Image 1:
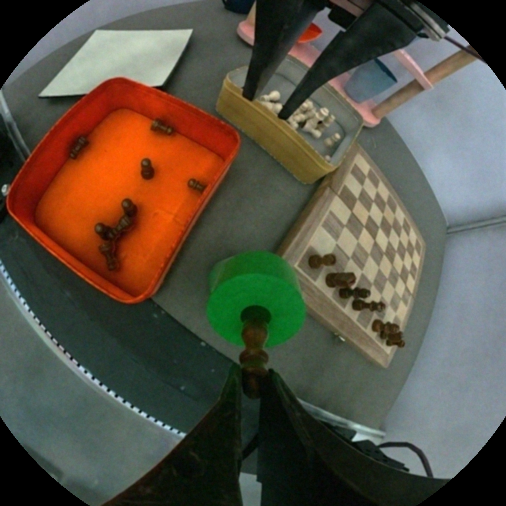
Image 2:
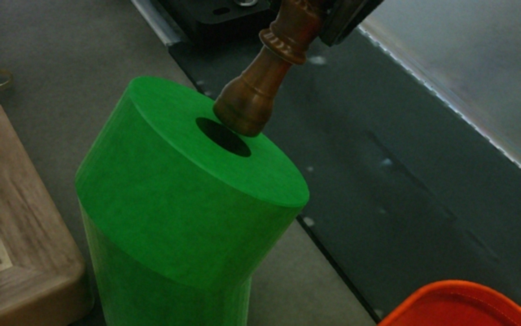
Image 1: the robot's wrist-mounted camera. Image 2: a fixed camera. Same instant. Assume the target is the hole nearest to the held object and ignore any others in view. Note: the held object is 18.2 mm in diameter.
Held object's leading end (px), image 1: (254, 327)
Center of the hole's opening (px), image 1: (255, 317)
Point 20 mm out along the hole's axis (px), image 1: (254, 338)
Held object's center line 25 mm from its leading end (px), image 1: (254, 353)
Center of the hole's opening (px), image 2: (223, 136)
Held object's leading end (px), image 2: (235, 121)
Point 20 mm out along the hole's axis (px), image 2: (257, 86)
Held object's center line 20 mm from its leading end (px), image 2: (267, 72)
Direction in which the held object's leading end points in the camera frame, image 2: [-0.52, 0.76, 0.39]
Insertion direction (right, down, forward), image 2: [-0.55, 0.78, 0.29]
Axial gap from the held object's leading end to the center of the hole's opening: 5 mm
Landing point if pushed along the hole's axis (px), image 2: (227, 133)
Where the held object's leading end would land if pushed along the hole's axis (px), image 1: (255, 322)
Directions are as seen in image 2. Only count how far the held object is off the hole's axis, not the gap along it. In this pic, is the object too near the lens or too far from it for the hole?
Too far
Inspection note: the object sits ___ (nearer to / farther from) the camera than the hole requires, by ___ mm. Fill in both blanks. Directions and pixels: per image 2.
Farther from, 5 mm
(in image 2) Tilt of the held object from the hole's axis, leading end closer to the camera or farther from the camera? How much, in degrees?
6° farther
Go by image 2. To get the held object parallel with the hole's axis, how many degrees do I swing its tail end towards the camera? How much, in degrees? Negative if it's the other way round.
-6
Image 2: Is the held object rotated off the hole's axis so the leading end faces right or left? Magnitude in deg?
1° right
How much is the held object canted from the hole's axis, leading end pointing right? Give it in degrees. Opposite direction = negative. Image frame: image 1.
-1
